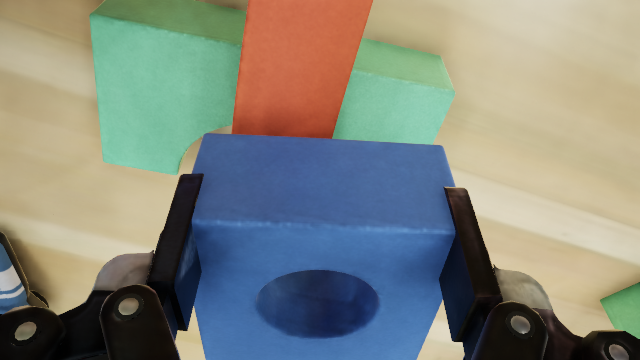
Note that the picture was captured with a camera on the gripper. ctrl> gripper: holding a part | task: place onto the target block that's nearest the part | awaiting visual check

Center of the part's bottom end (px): [317, 218]
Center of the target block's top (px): [277, 161]
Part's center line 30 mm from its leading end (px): [317, 288]
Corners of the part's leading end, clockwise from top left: [202, 130], [445, 142], [401, 282], [221, 275]
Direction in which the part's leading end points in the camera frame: [0.00, -0.68, 0.74]
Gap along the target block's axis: 17.4 mm
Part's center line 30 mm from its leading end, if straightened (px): [315, 284]
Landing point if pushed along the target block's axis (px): [318, 187]
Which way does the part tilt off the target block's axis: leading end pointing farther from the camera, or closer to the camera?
Closer
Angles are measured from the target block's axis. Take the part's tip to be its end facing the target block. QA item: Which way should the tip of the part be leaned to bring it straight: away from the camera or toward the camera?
The tip should be leaned 3° away from the camera.
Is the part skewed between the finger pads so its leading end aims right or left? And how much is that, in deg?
Left, 1 deg
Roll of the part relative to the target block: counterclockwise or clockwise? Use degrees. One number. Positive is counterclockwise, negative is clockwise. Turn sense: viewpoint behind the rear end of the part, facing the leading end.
+8
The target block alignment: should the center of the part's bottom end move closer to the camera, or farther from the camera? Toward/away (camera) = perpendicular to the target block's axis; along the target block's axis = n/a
Closer
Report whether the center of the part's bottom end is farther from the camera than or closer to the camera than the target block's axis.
Farther
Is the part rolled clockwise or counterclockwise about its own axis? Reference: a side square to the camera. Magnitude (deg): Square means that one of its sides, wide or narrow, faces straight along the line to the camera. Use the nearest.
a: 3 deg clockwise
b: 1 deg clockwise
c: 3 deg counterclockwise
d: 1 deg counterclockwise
a
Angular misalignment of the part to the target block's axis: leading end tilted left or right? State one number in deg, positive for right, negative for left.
-1
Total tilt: 4 deg
